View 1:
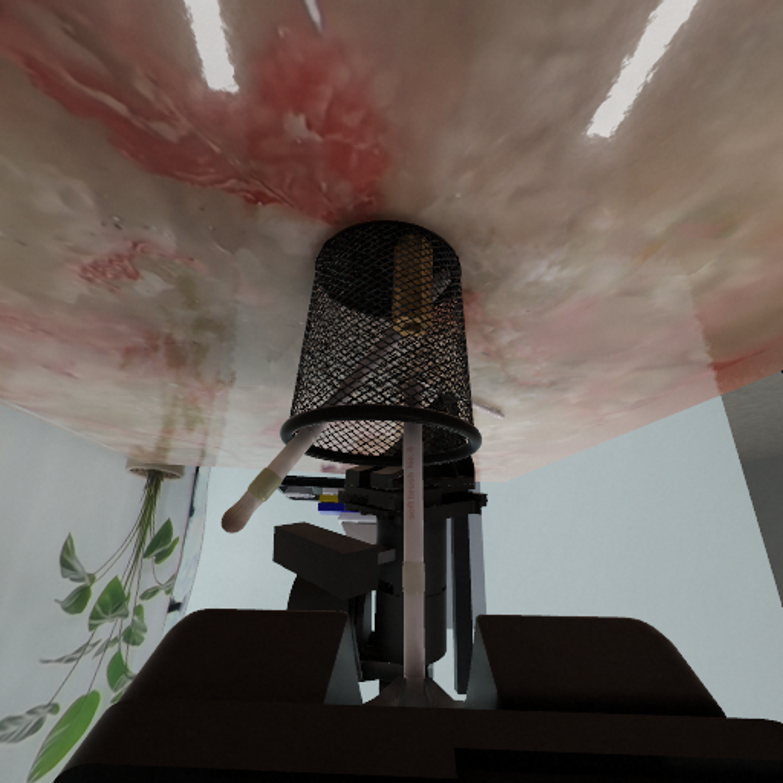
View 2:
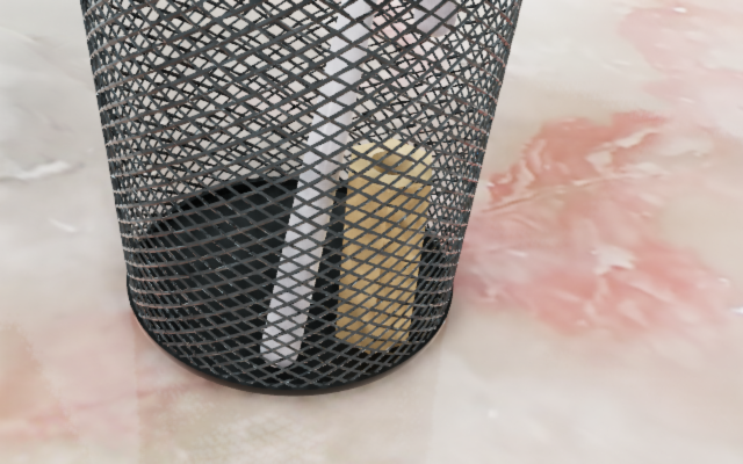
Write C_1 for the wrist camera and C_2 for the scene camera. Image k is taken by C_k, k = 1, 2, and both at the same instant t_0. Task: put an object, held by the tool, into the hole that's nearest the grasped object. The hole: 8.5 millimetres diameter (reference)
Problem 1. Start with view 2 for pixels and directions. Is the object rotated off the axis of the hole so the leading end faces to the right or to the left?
Right

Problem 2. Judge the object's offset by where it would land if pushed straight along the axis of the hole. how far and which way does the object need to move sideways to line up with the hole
4.9 mm left

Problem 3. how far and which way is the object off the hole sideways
4.9 mm right

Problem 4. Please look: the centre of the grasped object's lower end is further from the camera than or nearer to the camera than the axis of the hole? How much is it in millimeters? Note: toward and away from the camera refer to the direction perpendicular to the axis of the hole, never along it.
Nearer, 0.6 mm
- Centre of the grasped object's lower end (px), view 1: (412, 380)
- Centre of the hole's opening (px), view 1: (412, 326)
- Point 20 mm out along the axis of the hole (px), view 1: (411, 367)
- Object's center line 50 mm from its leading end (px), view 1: (413, 508)
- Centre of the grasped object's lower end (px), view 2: (434, 35)
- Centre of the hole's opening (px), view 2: (391, 162)
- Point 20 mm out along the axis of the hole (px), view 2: (402, 70)
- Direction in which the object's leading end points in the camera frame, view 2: [0.01, 0.78, 0.62]
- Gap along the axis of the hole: 28.0 mm
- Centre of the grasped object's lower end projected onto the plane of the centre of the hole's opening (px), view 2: (416, 167)
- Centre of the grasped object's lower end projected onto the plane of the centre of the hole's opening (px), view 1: (413, 320)

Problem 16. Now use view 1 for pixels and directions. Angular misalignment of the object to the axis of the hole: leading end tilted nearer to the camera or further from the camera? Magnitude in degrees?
Nearer, 5.6°

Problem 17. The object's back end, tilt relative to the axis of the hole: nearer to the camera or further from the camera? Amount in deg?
Further, 5.6°
